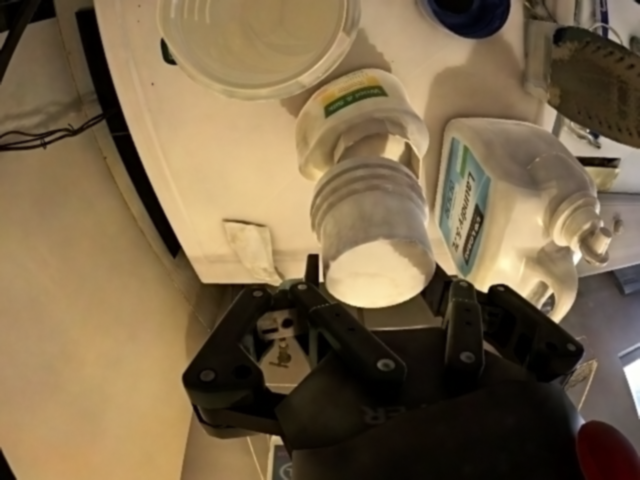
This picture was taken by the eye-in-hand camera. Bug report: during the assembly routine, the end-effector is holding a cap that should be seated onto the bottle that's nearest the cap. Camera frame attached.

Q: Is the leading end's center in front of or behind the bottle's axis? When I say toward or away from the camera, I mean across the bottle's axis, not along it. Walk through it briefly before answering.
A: Leading end at [367, 203], bottle at [379, 173]
Gap along the axis ≈ 26.2 mm
Pushed straight on, it lands at [363, 182]
Its miss has a component of 5.8 px away from the viewer
Scale that way ≈ 1.15 px/mm
Offset = 5.8 / 1.15 = 5.0 mm
=> Behind
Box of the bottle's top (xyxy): [335, 131, 421, 207]
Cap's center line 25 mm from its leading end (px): [372, 228]
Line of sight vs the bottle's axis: 32°
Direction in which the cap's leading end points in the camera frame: [0.01, -0.70, 0.72]
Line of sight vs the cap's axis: 38°
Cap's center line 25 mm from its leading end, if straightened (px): [371, 228]
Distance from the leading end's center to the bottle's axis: 14.1 mm
